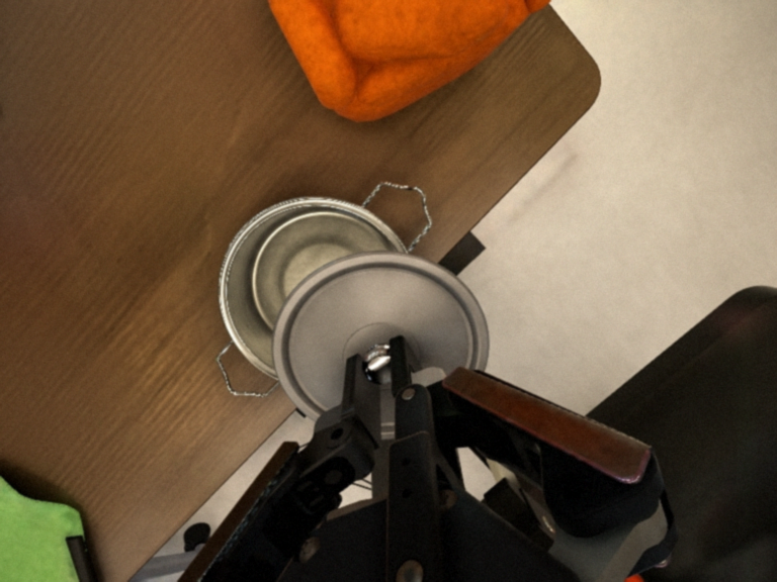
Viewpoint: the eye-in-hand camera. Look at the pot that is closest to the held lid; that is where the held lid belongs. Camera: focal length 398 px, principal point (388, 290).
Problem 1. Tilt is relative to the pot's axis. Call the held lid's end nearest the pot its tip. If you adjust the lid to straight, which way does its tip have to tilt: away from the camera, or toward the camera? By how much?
Away from the camera, 9 degrees
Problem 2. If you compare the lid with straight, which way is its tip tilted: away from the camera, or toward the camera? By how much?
Toward the camera, 9 degrees
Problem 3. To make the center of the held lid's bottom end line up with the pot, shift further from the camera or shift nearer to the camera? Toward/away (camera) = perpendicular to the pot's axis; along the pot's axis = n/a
Nearer
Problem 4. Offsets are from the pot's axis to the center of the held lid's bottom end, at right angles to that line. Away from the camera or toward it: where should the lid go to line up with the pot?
Toward it
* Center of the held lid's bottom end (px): (379, 347)
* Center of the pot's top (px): (319, 299)
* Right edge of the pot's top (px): (418, 311)
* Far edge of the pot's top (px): (309, 390)
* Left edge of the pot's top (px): (216, 285)
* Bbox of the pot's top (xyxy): [217, 196, 419, 390]
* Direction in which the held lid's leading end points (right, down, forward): [-0.04, -0.39, 0.92]
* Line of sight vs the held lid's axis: 31°
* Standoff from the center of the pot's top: 21.8 mm
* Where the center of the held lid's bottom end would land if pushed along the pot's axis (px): (378, 331)
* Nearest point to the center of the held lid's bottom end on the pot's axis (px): (314, 311)
